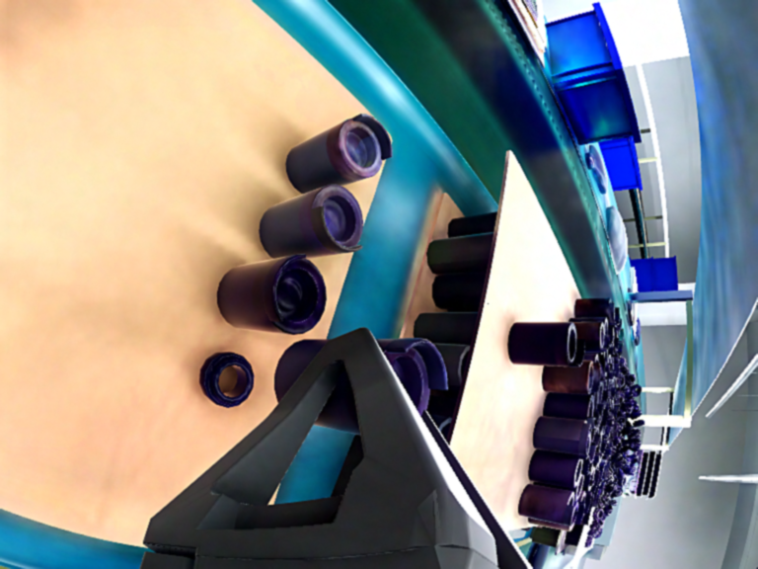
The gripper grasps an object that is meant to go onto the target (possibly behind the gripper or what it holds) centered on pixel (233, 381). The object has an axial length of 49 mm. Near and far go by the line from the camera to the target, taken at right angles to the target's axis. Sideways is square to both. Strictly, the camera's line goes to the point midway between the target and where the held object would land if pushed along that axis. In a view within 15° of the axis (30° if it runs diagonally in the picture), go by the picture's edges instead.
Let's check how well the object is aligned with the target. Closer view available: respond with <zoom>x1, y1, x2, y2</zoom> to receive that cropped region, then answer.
<zoom>150, 210, 480, 540</zoom>
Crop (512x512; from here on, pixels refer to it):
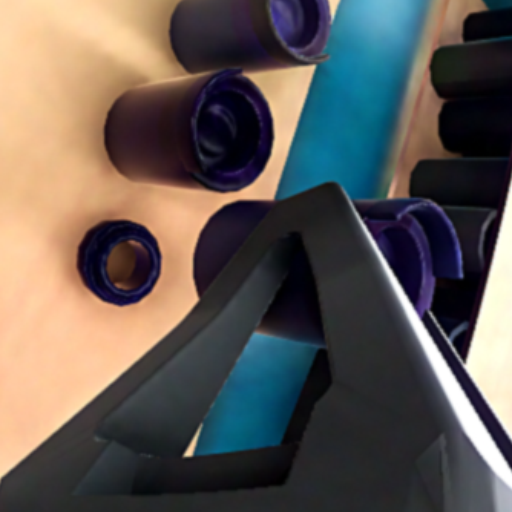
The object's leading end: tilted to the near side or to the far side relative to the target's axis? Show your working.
Leading end at [243, 264]
30 mm back along its center line: [341, 274]
If it were straight, that would be at [335, 284]
The difference has a component of 4.0 px to the far side
At about 3.42 px/mm, that's 4.0 / 3.42 = 1.2 mm
Its tail end leans asin(1.2 / 30) = 2° that way, so its leading end points to the near side
So: near side
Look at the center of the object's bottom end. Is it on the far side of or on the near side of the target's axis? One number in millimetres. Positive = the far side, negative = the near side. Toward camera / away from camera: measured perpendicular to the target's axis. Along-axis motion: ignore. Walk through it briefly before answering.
Leading end at [243, 264], target at [129, 265]
Gap along the axis ≈ 41.0 mm
Pushed straight on, it lands at [159, 243]
Its miss has a component of 22.1 px to the far side
Scale that way ≈ 3.05 px/mm
Offset = 22.1 / 3.05 = 7.2 mm
So: 7.2
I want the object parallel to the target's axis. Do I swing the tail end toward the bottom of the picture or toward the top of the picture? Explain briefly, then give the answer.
Leading end at [243, 264]
30 mm back along its center line: [341, 274]
If it were straight, that would be at [335, 284]
The difference has a component of 10.9 px toward the top of the picture
At about 4.95 px/mm, that's 10.9 / 4.95 = 2.2 mm
Its tail end leans asin(2.2 / 30) = 4° that way, so its leading end points toward the bottom of the picture
So: down
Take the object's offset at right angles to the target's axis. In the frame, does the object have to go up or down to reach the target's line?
It has to go down in the frame.
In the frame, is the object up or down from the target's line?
It's up from the line in the frame.
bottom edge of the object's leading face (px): [230, 327]
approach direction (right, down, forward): [-0.74, 0.05, 0.67]
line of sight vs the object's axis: 41 degrees
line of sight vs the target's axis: 28 degrees
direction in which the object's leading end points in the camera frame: [-0.78, 0.10, 0.62]
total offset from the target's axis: 11.4 mm
